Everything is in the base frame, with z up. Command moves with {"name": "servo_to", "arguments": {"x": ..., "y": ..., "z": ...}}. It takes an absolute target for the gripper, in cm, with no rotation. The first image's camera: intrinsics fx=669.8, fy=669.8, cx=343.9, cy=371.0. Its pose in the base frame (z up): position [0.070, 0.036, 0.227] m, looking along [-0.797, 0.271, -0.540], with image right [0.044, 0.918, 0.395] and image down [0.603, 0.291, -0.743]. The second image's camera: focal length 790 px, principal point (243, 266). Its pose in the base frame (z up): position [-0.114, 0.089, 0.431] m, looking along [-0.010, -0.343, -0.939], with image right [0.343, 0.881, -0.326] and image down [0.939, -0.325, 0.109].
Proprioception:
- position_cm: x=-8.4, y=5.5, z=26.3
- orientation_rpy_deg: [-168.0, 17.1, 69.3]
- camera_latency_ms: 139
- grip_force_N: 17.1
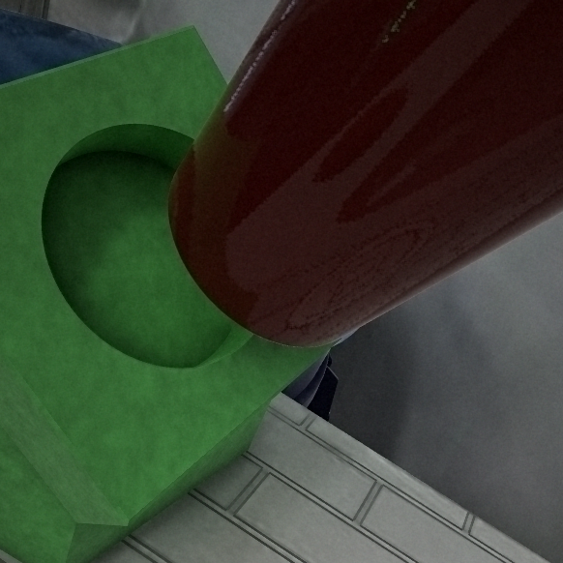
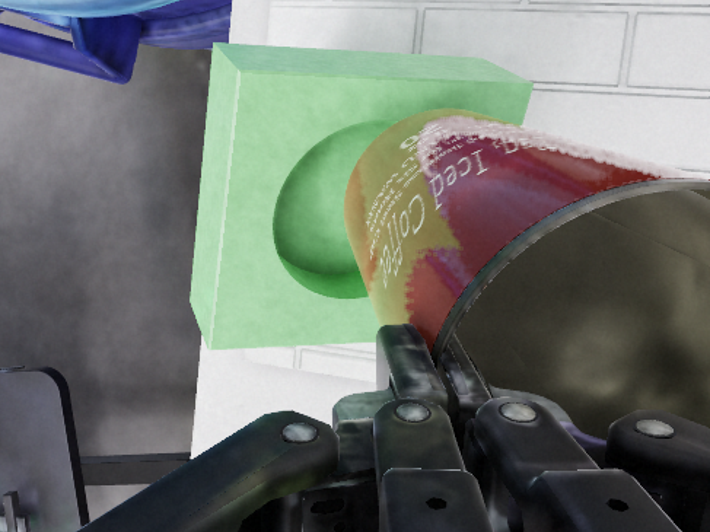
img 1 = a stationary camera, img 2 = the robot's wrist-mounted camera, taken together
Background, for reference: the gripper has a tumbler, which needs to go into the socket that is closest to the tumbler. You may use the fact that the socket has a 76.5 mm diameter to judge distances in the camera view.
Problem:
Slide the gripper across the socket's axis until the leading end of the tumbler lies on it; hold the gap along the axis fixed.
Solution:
{"name": "servo_to", "arguments": {"x": -7.7, "y": 3.5, "z": 26.7}}
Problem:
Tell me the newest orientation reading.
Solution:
[-168.0, 17.1, 69.3]
